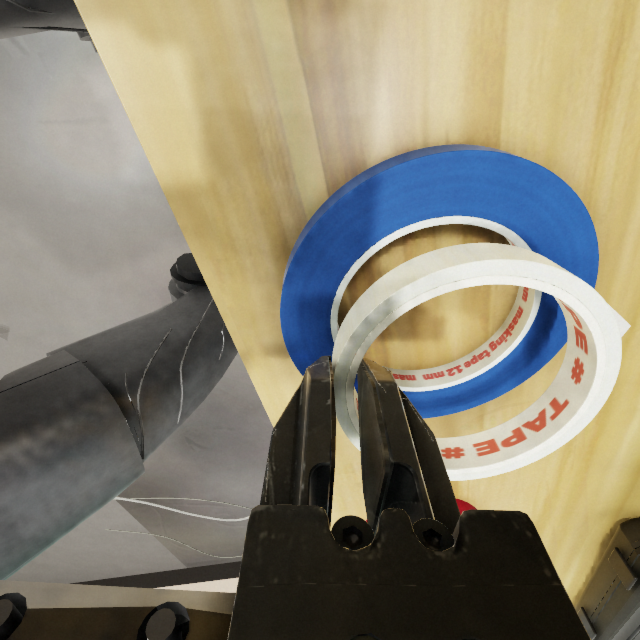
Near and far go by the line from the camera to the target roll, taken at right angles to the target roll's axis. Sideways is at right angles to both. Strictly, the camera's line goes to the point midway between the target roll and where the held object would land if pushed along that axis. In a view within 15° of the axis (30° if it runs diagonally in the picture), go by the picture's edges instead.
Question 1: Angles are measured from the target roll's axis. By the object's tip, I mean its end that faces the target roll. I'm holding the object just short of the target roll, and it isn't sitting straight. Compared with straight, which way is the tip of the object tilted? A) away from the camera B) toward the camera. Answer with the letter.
A

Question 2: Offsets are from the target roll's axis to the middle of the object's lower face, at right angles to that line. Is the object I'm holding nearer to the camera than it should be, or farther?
It's farther than it should be.

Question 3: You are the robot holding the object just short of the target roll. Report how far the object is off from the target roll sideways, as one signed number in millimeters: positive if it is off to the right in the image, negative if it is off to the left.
+1 mm
